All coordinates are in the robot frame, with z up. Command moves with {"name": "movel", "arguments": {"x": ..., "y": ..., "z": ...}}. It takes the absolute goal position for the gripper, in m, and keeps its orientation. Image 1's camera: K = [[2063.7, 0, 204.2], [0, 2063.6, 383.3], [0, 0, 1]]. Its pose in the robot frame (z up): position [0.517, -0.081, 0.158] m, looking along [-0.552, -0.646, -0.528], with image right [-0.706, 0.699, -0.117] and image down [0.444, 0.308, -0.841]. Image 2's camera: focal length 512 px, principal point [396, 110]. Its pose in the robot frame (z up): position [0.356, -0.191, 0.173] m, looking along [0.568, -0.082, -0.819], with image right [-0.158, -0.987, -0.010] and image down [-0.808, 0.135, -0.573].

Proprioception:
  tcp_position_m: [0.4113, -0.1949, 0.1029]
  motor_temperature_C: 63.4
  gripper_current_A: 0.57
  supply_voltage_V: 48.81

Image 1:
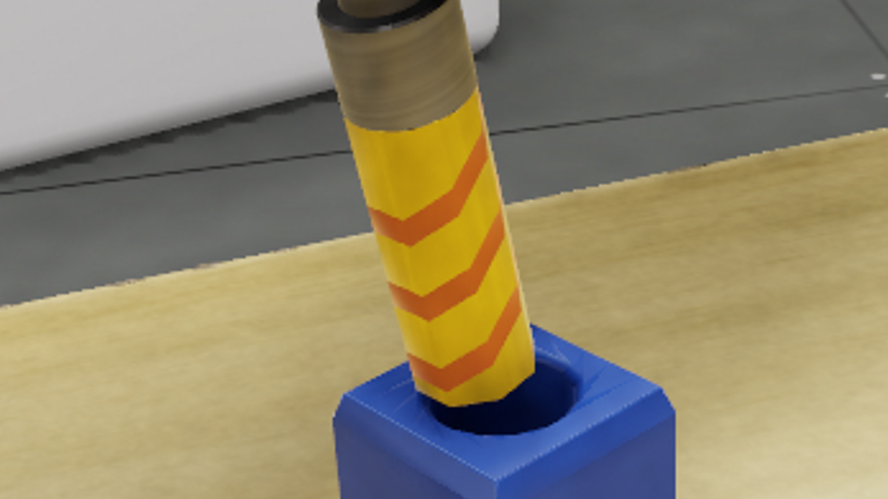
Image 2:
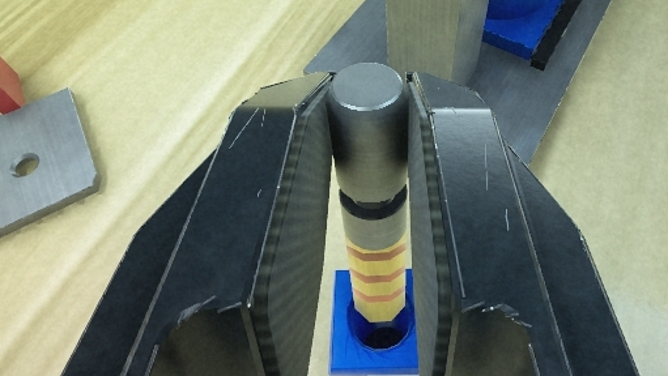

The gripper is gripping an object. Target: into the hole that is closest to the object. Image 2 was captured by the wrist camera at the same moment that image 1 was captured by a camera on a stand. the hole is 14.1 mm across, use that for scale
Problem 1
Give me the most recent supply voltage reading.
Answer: 48.81 V

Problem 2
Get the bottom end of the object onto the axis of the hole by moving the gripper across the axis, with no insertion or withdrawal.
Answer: {"name": "movel", "arguments": {"x": 0.4082, "y": -0.1945, "z": 0.1029}}
